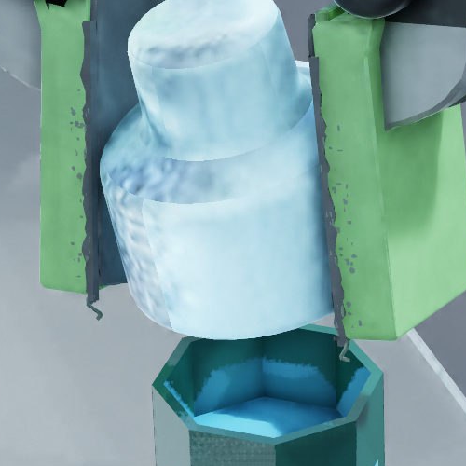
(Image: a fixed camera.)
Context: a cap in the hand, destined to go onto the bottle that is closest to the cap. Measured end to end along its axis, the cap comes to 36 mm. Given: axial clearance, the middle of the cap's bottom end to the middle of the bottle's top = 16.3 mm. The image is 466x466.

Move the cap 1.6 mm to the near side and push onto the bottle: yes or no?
No. Swing the cap's back end 11 deg right, pivoting on its lower end. Then make that move, and slide it straight on.
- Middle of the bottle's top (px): [267, 378]
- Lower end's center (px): [266, 263]
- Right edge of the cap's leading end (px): [402, 236]
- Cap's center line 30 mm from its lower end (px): [211, 62]
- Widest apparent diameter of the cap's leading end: 276 px
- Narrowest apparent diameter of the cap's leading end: 147 px
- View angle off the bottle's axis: 56 deg
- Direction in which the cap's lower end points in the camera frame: [0.25, 0.83, 0.49]
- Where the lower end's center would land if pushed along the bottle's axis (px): [269, 371]
